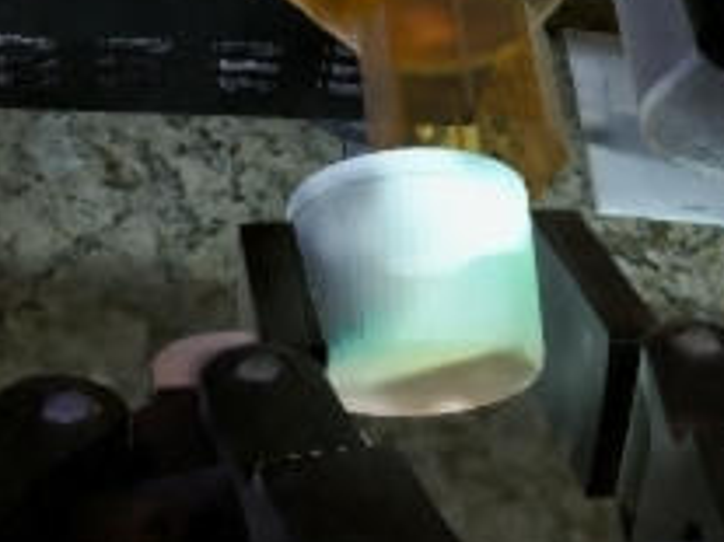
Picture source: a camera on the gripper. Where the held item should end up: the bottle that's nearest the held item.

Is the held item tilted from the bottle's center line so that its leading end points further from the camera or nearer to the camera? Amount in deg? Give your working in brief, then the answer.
If it were straight, the held item would be seen about 58° from end-on
It's seen about 64° from end-on
Its tail end leans 64 - 58 = 6° further from the camera, so its leading end points nearer to the camera
Final answer: 6° nearer

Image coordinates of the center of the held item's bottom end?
(406, 203)

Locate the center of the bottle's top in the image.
(470, 166)

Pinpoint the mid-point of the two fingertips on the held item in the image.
(401, 282)

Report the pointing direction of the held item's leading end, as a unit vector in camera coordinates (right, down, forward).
[0.03, -0.91, 0.41]

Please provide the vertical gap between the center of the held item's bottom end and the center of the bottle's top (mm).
4.7

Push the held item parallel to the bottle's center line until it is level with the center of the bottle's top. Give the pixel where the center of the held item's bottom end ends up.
(403, 174)
